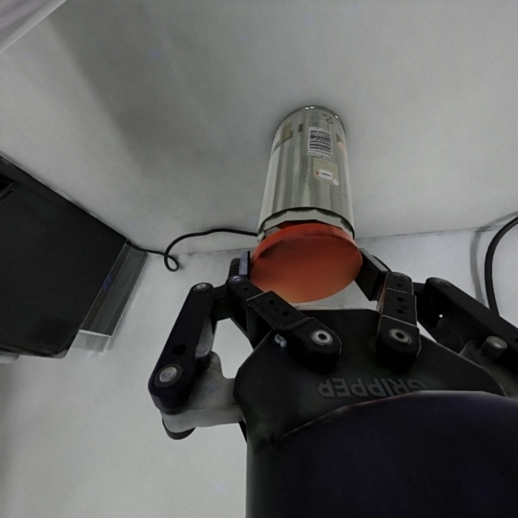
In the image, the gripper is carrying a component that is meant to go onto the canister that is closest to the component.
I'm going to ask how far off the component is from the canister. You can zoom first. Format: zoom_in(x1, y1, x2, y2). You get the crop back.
zoom_in(240, 160, 400, 320)
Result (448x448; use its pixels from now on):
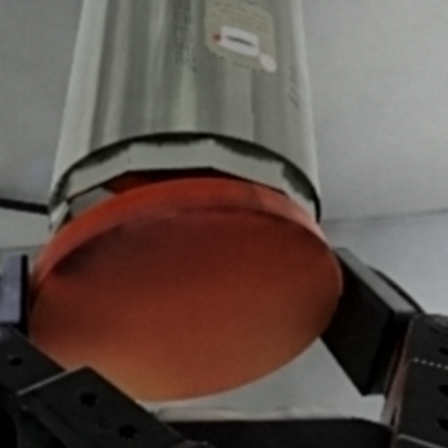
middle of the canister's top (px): (176, 250)
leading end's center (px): (173, 293)
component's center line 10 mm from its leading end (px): (180, 324)
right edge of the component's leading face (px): (323, 277)
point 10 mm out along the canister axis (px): (175, 282)
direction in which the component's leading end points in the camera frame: [-0.03, -0.75, 0.66]
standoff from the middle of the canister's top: 14 mm
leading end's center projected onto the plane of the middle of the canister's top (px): (175, 249)

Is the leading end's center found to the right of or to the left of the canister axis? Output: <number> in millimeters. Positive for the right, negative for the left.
0

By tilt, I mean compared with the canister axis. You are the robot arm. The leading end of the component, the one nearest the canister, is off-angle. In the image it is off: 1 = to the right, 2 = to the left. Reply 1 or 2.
2

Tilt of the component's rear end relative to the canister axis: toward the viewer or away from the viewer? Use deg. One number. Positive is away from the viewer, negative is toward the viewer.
-11.1

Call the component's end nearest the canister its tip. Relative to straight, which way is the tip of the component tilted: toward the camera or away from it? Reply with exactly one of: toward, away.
away
